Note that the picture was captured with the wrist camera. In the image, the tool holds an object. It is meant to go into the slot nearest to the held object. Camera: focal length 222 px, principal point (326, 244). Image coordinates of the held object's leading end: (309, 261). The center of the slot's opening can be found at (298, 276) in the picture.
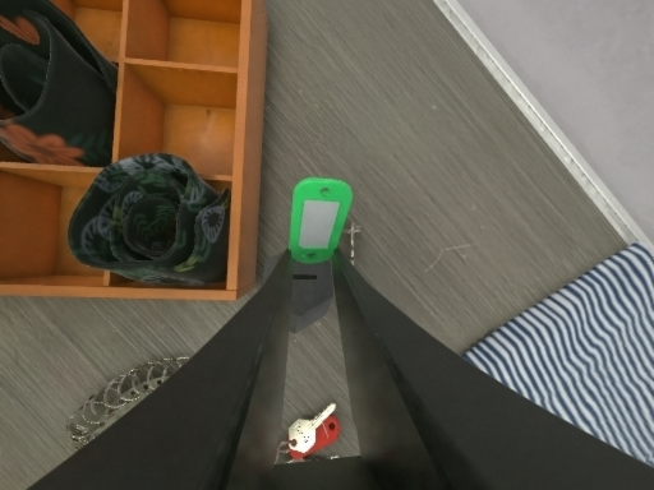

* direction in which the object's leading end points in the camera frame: [-0.17, 0.63, 0.76]
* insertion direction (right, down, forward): [-0.16, 0.61, 0.78]
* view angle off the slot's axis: 30°
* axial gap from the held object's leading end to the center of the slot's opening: 26.4 mm
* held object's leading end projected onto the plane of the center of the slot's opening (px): (305, 285)

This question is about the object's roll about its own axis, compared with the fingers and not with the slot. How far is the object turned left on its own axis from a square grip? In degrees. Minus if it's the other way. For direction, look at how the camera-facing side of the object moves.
-2

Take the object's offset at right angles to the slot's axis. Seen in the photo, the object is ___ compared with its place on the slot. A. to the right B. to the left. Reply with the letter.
A

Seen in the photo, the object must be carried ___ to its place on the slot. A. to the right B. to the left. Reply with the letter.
B

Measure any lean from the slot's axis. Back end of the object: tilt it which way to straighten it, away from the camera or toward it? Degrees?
Toward the camera, 2°

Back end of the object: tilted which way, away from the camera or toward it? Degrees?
Away from the camera, 2°

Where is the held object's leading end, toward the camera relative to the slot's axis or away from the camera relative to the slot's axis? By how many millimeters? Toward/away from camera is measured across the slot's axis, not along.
5.3 mm toward

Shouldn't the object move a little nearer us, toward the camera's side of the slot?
No

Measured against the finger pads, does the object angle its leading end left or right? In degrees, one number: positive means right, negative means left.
-7

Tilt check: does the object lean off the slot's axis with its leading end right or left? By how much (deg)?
1° left
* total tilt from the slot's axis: 2°
